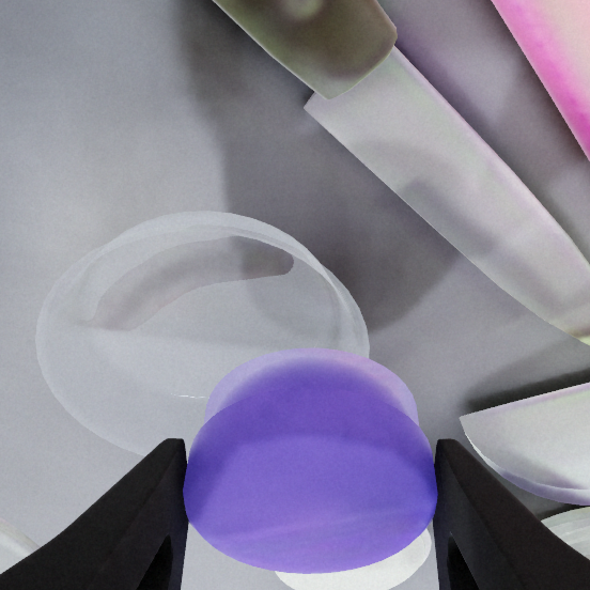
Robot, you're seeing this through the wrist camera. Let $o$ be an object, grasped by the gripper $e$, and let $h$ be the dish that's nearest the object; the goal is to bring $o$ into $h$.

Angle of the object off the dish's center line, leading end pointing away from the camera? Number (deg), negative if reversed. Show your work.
Leading end at [311, 421]
10 mm back along its center line: [310, 468]
If it were straight, that would be at [314, 466]
The difference has a component of 1.7 px away from the camera
At about 3.81 px/mm, that's 1.7 / 3.81 = 0.4 mm
Its rear end leans asin(0.4 / 10) = 2° that way, so its leading end points towards the camera
Answer: -2

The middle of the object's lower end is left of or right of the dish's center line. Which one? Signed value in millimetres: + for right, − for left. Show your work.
Leading end at [311, 421], dish at [206, 360]
Gap along the axis ≈ 10.8 mm
Pushed straight in, it lands at [309, 377]
Its miss has a component of 102.7 px right
Scale that way ≈ 5.38 px/mm
Offset = 102.7 / 5.38 = 19.1 mm
Answer: 19.1

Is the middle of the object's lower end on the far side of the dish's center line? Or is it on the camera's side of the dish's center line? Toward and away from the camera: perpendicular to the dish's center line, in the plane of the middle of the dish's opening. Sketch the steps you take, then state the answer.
Leading end at [311, 421], dish at [206, 360]
Gap along the axis ≈ 10.8 mm
Pushed straight in, it lands at [309, 377]
Its miss has a component of 16.3 px away from the camera
Scale that way ≈ 3.85 px/mm
Offset = 16.3 / 3.85 = 4.2 mm
Answer: Far side

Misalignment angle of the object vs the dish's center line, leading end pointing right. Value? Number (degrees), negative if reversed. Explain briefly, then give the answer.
Leading end at [311, 421]
10 mm back along its center line: [310, 468]
If it were straight, that would be at [314, 466]
The difference has a component of 3.2 px left
At about 5.97 px/mm, that's 3.2 / 5.97 = 0.5 mm
Its rear end leans asin(0.5 / 10) = 3° that way, so its leading end points right
Answer: 3

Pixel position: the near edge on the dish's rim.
[201, 231]

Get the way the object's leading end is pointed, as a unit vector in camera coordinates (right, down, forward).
[0.00, -0.65, 0.76]

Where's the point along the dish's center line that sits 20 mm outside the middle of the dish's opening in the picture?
[197, 446]

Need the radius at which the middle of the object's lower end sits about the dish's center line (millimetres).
19.6
